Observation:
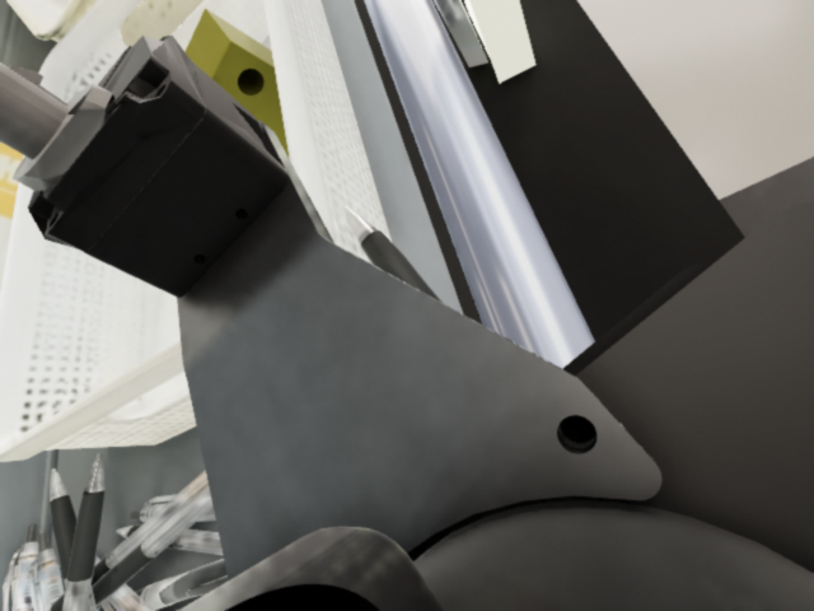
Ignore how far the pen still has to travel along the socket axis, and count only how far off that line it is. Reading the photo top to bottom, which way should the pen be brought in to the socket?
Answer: Toward the top

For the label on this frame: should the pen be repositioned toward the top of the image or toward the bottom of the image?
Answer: Top

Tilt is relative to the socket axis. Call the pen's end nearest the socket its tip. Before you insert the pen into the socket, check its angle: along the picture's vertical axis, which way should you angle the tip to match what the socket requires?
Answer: Down

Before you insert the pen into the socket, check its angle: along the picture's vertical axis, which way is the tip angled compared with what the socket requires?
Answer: Up

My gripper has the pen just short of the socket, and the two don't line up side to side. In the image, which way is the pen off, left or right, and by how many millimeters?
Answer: Right, 1.2 mm

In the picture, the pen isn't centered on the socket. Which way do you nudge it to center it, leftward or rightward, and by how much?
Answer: Leftward, 1.2 mm

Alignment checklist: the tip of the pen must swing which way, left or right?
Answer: right

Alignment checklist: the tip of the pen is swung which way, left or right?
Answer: left
